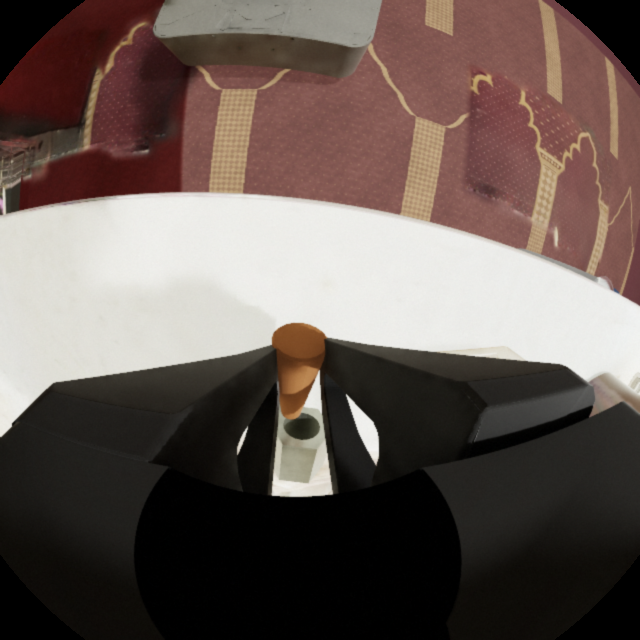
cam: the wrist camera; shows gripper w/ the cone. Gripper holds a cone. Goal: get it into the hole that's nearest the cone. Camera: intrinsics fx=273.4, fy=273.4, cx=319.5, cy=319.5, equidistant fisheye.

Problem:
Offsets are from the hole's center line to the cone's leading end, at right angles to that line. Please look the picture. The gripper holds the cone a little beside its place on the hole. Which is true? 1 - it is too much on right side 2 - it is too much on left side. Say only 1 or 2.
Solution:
2

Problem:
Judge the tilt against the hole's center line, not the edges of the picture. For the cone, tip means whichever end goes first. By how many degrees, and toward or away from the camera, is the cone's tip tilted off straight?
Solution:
11.2 degrees, away from the camera.
